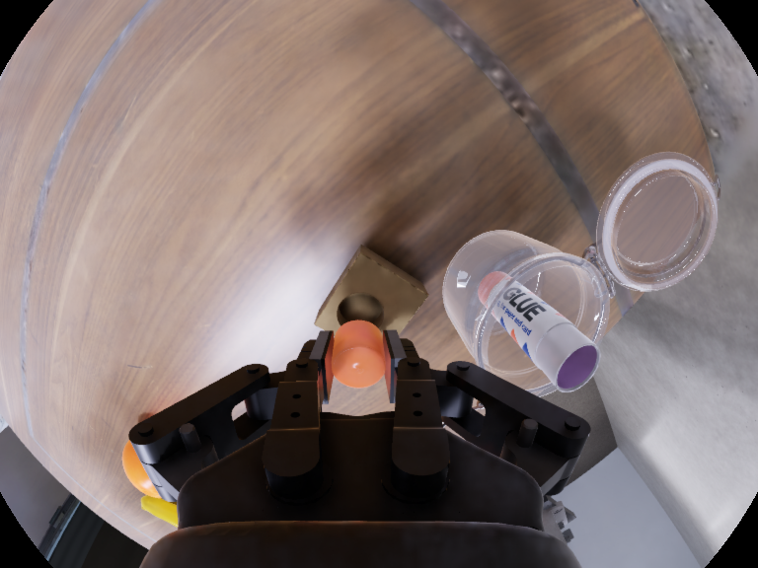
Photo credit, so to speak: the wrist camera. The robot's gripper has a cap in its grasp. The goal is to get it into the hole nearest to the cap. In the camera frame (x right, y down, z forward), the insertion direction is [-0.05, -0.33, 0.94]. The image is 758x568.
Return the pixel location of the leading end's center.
(358, 341)

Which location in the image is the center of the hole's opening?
(360, 315)

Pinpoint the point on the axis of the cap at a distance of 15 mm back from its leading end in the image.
(358, 357)

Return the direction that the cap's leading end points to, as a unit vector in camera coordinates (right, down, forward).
[-0.06, -0.35, 0.93]

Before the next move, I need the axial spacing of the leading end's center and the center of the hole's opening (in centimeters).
1.77 cm

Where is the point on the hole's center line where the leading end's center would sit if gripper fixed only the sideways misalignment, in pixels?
(360, 328)

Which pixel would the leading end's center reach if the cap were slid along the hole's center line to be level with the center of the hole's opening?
(359, 326)

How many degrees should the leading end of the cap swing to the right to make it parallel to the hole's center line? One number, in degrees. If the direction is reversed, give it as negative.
+1

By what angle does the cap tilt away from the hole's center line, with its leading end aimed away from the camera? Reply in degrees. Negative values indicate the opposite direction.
-1

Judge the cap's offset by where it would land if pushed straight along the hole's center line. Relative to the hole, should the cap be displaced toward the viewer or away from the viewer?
Toward the viewer
